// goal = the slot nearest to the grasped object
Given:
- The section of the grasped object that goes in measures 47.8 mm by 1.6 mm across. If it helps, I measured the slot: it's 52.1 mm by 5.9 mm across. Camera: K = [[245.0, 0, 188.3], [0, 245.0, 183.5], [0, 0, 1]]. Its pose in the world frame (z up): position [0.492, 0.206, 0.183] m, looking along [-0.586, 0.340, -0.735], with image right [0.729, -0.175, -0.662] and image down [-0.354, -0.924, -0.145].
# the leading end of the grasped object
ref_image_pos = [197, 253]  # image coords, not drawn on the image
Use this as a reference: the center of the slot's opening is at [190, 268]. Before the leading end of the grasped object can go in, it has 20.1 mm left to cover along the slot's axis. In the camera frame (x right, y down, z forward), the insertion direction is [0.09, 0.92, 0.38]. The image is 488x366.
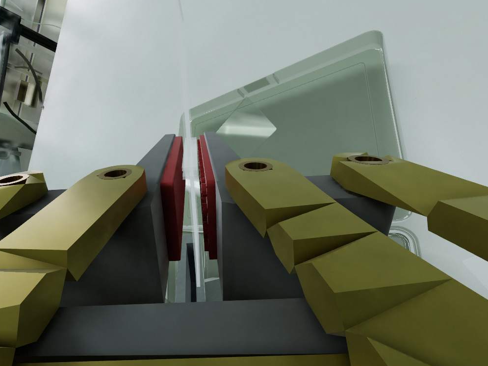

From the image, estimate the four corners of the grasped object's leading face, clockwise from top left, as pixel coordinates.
[196, 228], [198, 228], [200, 288], [196, 288]

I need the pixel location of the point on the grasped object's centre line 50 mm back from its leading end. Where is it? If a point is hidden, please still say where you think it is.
[191, 165]

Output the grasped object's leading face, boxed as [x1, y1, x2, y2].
[196, 228, 200, 288]

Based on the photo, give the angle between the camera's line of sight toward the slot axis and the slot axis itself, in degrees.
49°

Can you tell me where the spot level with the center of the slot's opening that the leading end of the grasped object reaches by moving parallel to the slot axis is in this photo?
[200, 281]

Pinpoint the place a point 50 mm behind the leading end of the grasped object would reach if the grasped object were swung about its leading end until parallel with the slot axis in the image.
[189, 165]

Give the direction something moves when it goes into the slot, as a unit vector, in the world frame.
[-0.48, -0.74, -0.47]

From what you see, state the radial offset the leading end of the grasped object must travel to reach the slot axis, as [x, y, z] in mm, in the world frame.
[-9.0, 8.2, -3.7]

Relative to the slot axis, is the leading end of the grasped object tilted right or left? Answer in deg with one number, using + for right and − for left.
-1

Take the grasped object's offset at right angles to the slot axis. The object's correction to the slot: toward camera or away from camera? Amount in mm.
Away from camera, 11.7 mm.

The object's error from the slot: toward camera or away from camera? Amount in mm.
Toward camera, 11.7 mm.

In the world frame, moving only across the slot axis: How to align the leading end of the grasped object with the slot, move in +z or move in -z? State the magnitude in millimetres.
-z, 3.7 mm

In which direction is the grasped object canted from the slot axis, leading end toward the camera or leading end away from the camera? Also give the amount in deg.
Away, 1°

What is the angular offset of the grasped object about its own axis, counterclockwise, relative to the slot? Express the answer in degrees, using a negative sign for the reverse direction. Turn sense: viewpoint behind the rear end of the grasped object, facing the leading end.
-1

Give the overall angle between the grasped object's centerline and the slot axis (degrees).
1°
